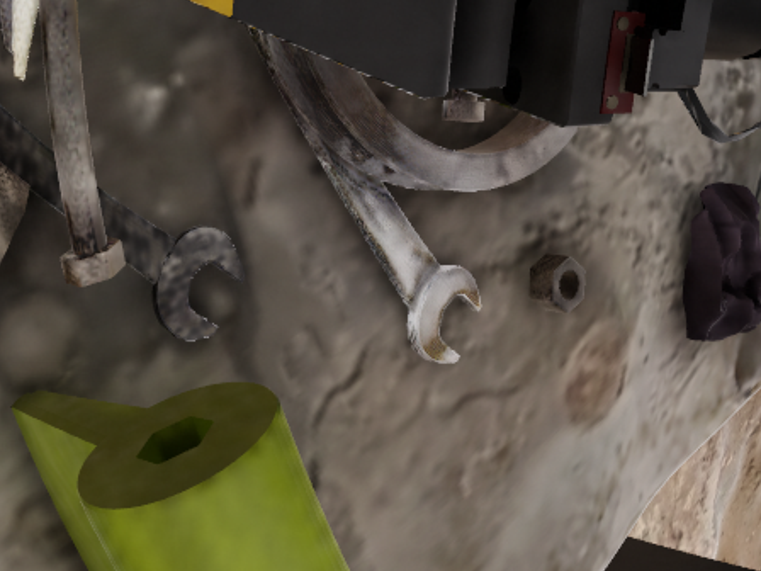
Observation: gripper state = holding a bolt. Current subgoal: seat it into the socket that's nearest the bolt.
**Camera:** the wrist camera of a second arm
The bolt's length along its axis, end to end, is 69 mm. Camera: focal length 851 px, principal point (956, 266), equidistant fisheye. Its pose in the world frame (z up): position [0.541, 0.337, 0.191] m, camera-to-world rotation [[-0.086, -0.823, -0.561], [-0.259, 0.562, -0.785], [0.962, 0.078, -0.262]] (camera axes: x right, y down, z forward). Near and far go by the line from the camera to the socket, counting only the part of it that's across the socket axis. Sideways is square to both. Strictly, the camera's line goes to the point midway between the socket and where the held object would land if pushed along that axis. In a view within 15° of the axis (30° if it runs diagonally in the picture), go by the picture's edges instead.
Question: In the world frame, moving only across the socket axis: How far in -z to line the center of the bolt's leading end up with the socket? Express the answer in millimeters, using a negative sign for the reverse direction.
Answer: -2.2
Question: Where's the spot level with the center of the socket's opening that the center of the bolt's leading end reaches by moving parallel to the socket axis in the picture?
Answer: (156, 444)
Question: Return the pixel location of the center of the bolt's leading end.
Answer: (95, 273)
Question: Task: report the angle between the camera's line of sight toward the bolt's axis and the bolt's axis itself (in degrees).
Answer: 74
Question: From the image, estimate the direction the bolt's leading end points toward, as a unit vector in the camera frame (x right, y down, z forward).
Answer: [-0.10, 0.93, 0.36]
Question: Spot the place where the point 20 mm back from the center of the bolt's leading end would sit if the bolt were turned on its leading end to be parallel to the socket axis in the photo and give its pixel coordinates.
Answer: (63, 142)
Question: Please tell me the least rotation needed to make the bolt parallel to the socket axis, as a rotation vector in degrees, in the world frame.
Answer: [2, 6, 2]
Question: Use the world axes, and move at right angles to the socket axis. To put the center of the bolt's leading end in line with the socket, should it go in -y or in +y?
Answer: -y
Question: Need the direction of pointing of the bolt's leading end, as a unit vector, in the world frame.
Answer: [-0.96, 0.27, -0.11]
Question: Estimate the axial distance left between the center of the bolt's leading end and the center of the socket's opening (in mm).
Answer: 29.1
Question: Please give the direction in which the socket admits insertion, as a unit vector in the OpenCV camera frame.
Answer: [0.02, 0.93, 0.36]
